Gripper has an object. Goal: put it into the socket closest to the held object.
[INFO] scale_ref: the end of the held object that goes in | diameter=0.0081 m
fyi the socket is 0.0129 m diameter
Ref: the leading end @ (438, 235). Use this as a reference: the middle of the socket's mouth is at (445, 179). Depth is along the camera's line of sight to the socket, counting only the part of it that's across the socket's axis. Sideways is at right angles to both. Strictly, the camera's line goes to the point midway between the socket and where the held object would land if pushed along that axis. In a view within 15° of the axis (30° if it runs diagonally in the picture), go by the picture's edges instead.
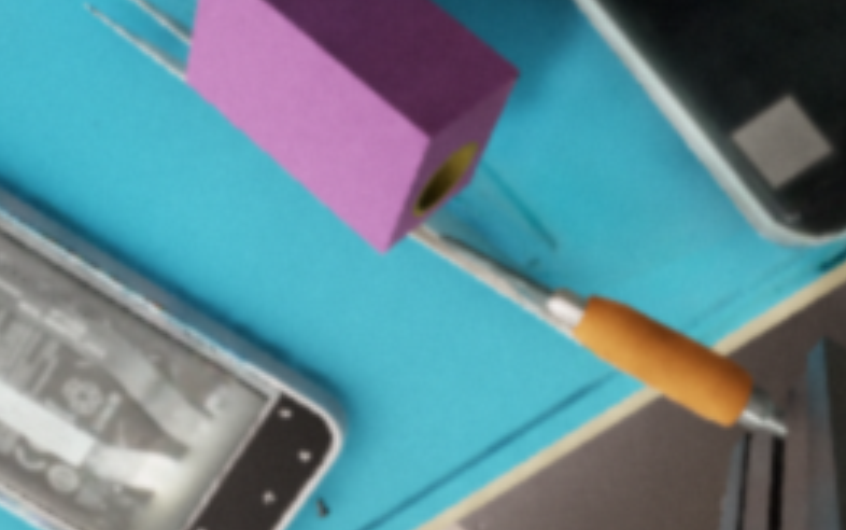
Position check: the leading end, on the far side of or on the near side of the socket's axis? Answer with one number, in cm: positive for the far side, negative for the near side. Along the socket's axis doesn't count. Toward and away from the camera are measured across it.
-0.72

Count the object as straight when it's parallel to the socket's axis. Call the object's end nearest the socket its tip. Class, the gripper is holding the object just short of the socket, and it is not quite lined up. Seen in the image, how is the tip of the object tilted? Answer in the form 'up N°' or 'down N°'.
down 11°

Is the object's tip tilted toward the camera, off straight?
Yes.

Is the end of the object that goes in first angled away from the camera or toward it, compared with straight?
toward

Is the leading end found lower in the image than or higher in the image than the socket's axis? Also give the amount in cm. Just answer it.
Lower, 0.74 cm

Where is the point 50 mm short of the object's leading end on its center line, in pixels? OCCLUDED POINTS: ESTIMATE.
(720, 389)

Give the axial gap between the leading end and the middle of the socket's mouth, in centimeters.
0.69 cm

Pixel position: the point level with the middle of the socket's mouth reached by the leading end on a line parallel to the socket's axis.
(405, 207)

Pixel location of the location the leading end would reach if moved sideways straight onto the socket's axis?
(476, 205)

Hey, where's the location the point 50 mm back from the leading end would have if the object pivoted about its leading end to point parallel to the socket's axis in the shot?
(697, 458)
